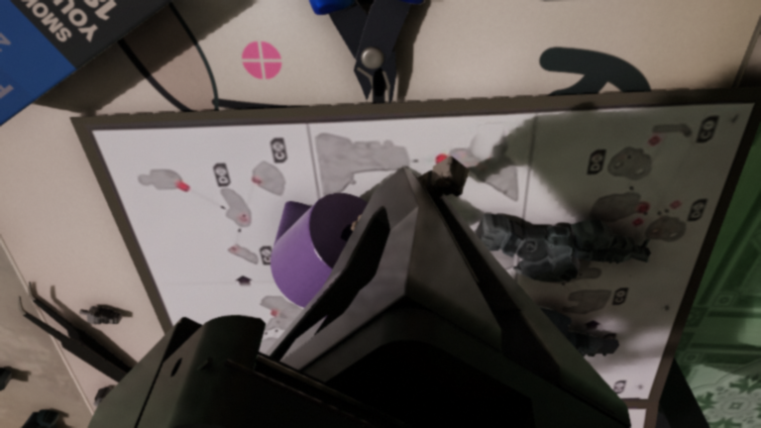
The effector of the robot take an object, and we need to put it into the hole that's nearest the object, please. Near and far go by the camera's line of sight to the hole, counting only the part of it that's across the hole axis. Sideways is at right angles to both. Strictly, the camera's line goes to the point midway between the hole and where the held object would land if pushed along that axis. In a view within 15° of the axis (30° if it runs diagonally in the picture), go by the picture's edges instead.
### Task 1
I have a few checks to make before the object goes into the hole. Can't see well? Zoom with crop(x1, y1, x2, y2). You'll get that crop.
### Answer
crop(290, 190, 390, 290)
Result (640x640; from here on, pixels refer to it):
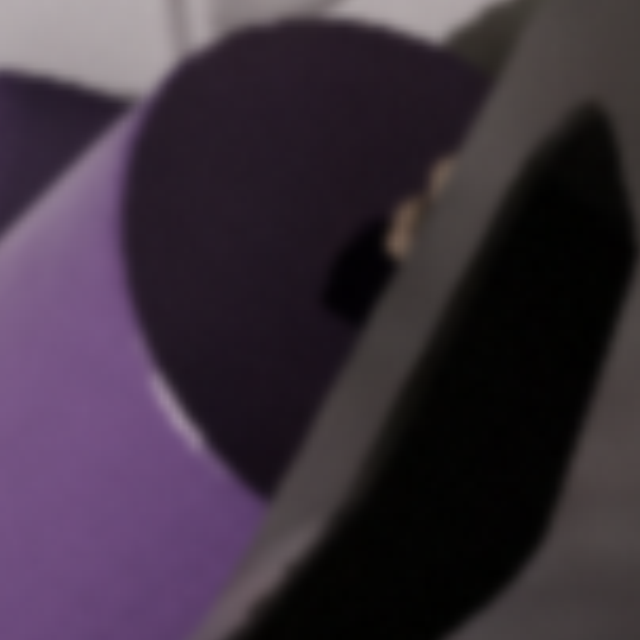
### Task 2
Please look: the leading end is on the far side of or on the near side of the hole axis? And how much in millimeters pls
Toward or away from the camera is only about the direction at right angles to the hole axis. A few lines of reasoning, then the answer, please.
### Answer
Leading end at (451, 234), hole at (394, 285)
Gap along the axis ≈ 9.4 mm
Pushed straight in, it lands at (359, 309)
Its miss has a component of 43.0 px to the near side
Scale that way ≈ 14.75 px/mm
Offset = 43.0 / 14.75 = 2.9 mm
Answer: 2.9 mm to the near side
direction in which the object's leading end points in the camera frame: [-0.60, 0.35, 0.73]
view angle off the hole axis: 40°
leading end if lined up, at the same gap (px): (487, 210)
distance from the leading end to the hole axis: 2.9 mm
